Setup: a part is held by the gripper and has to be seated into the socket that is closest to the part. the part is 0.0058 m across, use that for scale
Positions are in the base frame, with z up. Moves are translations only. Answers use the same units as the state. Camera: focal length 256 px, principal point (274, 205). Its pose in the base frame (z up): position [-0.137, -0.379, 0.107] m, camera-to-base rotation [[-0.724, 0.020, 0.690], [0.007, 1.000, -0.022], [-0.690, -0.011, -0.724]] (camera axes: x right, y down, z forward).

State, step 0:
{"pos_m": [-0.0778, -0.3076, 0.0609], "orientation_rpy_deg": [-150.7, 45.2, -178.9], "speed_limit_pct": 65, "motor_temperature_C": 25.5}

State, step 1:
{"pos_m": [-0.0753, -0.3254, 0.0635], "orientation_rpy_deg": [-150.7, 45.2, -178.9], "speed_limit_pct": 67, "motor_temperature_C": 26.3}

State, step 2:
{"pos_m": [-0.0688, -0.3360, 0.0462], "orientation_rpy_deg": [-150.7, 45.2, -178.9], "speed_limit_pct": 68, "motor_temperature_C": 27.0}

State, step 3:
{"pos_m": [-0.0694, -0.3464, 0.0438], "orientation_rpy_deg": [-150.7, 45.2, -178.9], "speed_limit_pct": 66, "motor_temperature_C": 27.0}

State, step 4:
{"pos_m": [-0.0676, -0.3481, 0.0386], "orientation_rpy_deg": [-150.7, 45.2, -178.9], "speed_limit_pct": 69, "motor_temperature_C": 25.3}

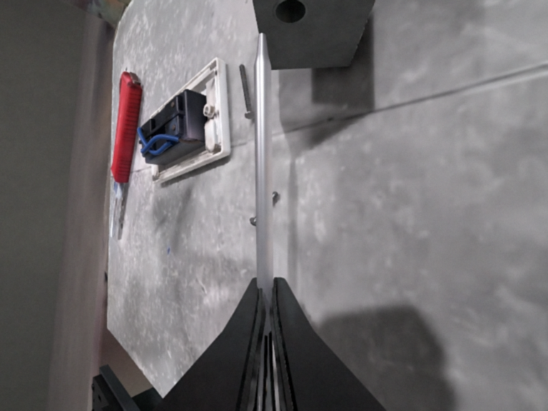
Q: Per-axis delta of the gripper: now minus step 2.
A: [0.0012, -0.0121, -0.0076]
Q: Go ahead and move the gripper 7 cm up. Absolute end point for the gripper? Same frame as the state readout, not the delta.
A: [-0.0676, -0.3481, 0.1086]
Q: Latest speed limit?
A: 69%
